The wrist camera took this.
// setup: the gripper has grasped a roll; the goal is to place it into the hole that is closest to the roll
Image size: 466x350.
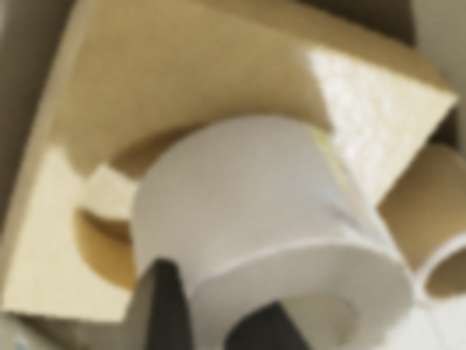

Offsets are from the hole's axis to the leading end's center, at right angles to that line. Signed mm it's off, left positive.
-14 mm

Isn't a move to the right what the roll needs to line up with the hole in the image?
No

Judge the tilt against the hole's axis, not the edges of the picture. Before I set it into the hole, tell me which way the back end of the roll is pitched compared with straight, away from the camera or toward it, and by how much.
Toward the camera by 3°

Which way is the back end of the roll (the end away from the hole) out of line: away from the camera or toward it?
Toward it
